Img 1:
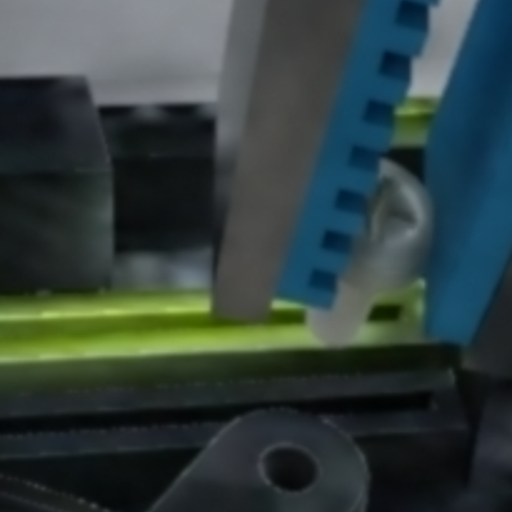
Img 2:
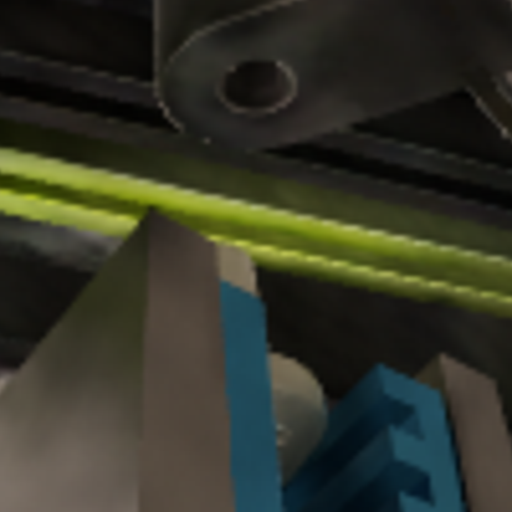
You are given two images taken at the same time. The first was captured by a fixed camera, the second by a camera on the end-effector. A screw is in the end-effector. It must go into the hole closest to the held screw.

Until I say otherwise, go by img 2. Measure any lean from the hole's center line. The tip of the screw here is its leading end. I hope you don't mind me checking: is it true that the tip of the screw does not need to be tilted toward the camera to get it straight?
No
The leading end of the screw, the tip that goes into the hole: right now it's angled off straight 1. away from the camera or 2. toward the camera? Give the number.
1
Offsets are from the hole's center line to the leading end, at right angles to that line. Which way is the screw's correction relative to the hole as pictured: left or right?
Right
